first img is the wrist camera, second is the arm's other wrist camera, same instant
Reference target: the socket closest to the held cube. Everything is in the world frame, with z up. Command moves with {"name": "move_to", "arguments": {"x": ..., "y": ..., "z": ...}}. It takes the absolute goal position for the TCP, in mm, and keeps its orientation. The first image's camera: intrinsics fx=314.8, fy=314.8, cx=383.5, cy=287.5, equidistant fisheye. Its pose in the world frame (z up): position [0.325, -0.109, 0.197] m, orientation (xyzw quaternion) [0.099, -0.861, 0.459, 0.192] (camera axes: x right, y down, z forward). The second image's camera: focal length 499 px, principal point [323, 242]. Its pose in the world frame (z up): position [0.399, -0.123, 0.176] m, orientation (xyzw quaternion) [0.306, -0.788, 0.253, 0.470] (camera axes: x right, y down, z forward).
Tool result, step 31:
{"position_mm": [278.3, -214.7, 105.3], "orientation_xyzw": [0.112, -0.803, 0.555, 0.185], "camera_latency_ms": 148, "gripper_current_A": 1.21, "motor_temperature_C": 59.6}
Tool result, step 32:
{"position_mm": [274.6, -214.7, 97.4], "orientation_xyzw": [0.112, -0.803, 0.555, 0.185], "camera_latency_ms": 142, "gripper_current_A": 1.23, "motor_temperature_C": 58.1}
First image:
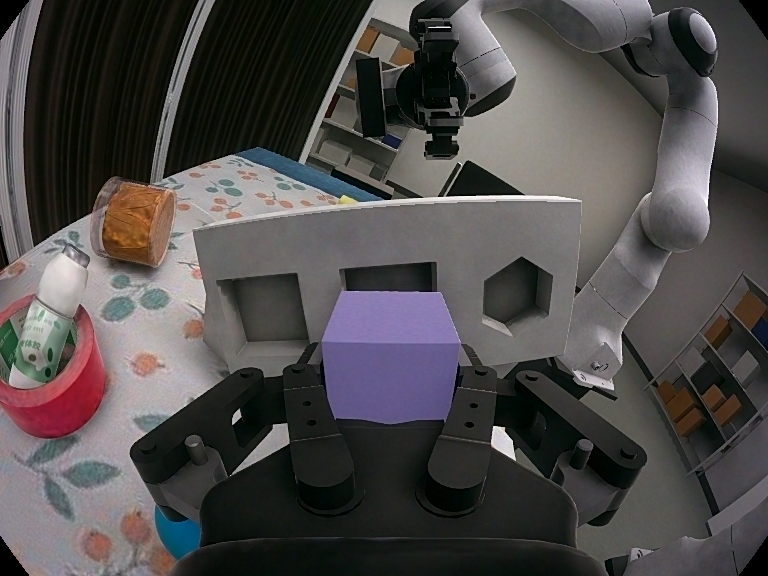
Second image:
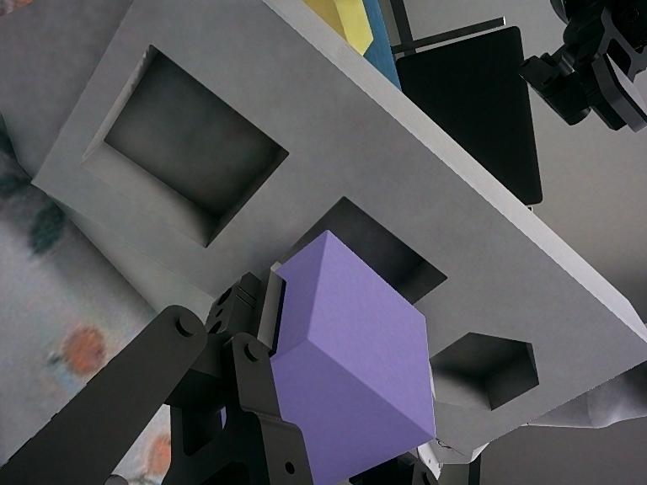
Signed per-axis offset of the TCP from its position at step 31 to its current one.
[-3.7, 0.0, -7.9]

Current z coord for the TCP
97.4 mm

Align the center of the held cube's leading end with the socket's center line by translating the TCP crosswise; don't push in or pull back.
{"name": "move_to", "arguments": {"x": 278.4, "y": -217.3, "z": 106.9}}

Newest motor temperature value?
58.1 C
